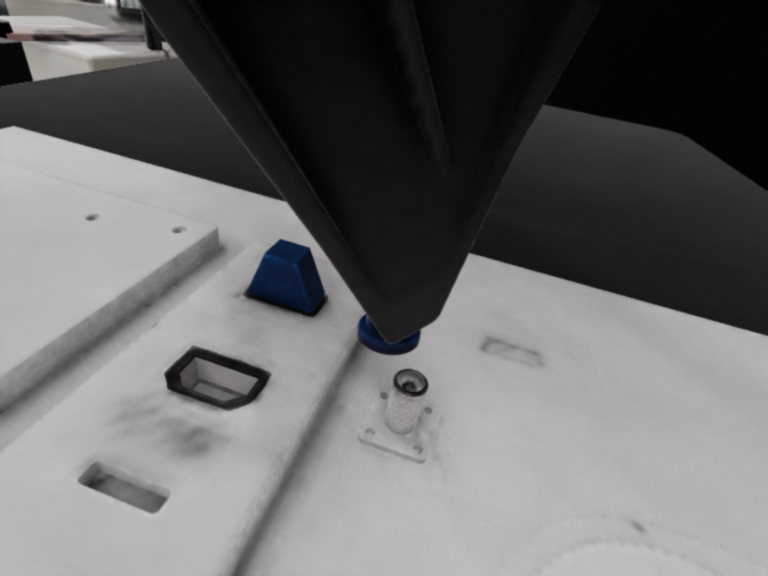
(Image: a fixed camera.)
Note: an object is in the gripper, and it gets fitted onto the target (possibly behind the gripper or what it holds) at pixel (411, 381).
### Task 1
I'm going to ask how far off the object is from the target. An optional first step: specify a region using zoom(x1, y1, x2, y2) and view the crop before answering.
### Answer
zoom(310, 250, 480, 420)
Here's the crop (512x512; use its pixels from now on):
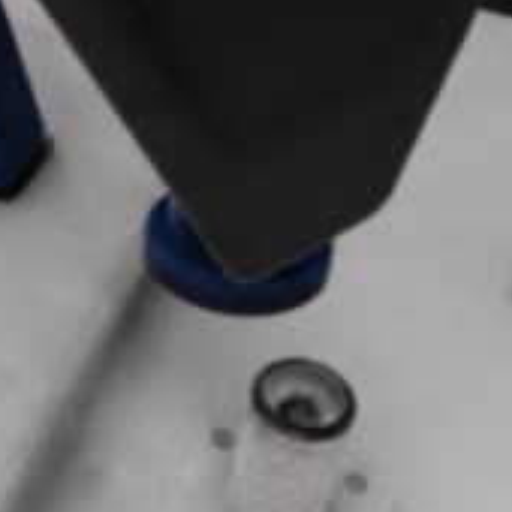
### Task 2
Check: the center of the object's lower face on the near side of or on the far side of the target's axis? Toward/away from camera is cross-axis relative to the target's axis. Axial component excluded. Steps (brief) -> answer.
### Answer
Leading end at [235, 263], target at [304, 394]
Gap along the axis ≈ 9.1 mm
Pushed straight on, it lands at [217, 345]
Its miss has a component of 25.8 px to the far side
Scale that way ≈ 9.2 px/mm
Offset = 25.8 / 9.2 = 2.8 mm
Final answer: far side
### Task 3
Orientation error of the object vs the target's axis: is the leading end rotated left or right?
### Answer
right
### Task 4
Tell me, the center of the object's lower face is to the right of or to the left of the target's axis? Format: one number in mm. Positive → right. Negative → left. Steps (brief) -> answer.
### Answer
Leading end at [235, 263], target at [304, 394]
Gap along the axis ≈ 9.1 mm
Pushed straight on, it lands at [217, 345]
Its miss has a component of 96.4 px left
Scale that way ≈ 12.58 px/mm
Offset = 96.4 / 12.58 = 7.7 mm
Final answer: -7.7
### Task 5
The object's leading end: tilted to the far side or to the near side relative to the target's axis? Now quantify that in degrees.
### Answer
near side, 8°
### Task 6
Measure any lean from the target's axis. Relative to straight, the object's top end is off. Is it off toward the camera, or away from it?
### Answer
away
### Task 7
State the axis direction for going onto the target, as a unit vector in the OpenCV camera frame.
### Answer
[-0.15, 0.80, 0.58]
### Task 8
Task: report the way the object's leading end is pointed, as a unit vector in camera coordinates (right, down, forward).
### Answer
[-0.12, 0.88, 0.46]
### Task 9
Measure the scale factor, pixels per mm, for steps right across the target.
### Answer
12.8
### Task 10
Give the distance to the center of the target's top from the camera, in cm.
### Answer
10.2 cm
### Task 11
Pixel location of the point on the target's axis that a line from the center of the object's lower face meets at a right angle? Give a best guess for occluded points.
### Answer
[327, 312]
